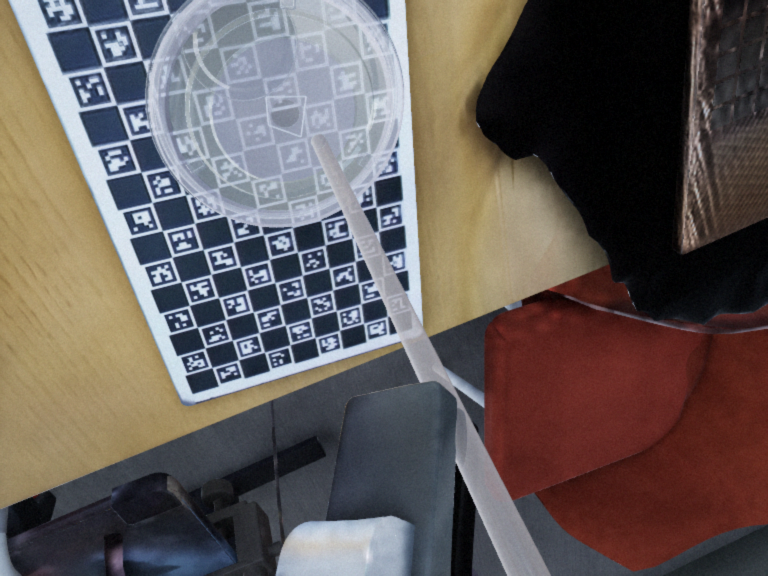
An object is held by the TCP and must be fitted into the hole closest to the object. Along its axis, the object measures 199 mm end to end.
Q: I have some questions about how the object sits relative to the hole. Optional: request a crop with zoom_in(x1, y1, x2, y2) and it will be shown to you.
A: zoom_in(250, 80, 360, 190)
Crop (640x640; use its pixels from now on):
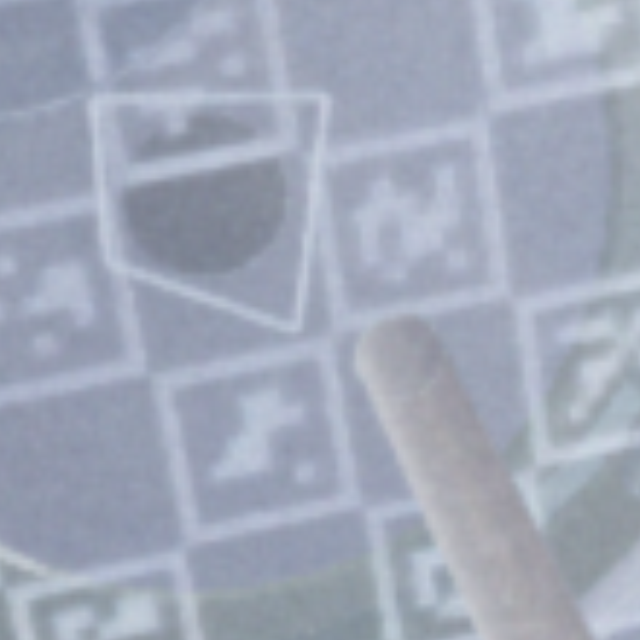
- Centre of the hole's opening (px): (230, 201)
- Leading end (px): (400, 356)
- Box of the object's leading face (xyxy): [355, 311, 445, 399]
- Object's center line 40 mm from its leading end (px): (525, 614)
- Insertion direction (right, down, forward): [-0.31, -0.55, 0.78]
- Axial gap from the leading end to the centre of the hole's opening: 15 mm
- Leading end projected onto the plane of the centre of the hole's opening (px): (352, 282)

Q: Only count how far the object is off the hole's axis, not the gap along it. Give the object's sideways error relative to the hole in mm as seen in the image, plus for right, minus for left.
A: +8 mm

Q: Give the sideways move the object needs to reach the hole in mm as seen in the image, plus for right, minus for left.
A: -8 mm

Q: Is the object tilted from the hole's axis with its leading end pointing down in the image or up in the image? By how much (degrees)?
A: Up, 1°

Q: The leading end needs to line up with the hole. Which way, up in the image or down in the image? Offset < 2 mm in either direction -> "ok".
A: Up

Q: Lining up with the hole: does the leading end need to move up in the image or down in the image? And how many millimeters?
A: Up, 6 mm
